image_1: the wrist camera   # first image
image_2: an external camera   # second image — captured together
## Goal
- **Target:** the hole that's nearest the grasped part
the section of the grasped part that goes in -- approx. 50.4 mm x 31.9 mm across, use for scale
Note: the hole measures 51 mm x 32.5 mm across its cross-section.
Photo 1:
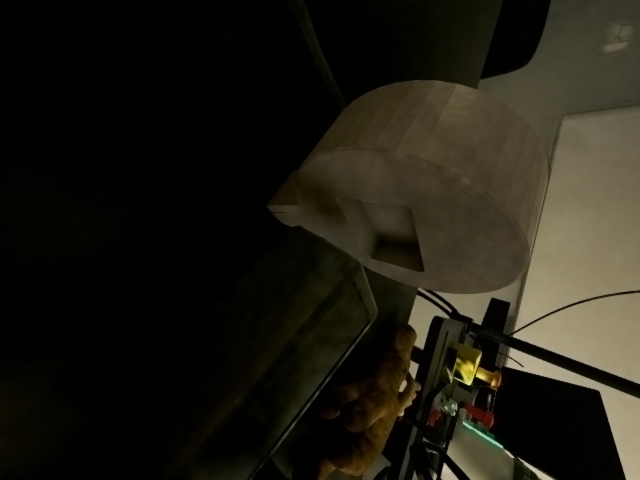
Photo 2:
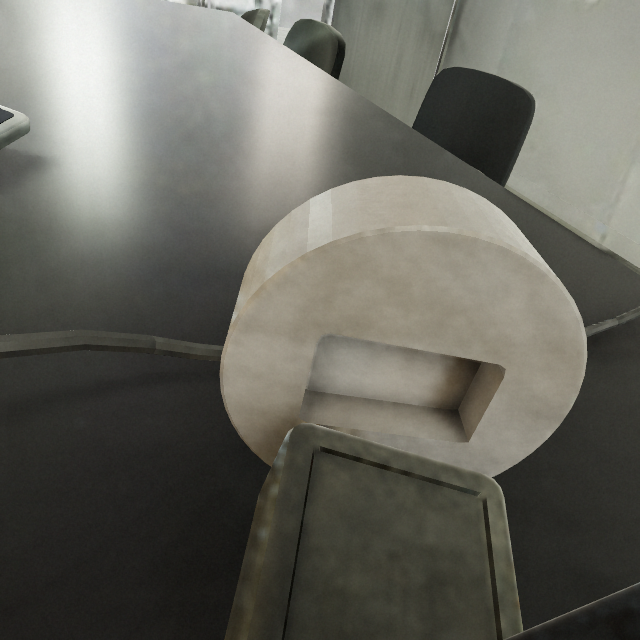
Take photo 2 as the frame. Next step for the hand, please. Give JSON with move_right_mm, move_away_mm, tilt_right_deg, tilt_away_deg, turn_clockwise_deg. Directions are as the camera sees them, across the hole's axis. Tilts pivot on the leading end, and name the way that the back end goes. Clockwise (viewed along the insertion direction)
{"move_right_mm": 8.6, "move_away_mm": -3.0, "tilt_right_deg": 8, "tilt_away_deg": -8, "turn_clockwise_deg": -6}
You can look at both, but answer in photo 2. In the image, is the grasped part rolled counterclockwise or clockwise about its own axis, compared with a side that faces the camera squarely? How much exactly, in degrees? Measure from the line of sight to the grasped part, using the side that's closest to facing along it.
Clockwise, 19.7°
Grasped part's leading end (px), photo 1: (344, 271)
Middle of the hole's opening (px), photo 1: (384, 238)
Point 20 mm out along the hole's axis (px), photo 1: (365, 275)
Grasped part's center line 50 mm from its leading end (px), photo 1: (257, 374)
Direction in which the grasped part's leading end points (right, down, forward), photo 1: [0.66, -0.70, 0.27]
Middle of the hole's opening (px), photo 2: (399, 393)
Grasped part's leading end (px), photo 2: (376, 475)
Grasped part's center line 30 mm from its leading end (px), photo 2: (370, 617)
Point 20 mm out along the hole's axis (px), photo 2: (410, 451)
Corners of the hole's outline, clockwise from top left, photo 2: (319, 331), (512, 362), (466, 445), (297, 421)
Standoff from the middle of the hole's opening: 23.5 mm
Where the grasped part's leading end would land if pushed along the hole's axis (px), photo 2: (369, 405)
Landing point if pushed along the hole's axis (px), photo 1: (368, 227)
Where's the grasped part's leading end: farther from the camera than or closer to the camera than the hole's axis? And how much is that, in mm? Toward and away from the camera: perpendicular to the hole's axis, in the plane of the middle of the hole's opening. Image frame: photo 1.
Closer, 3.0 mm
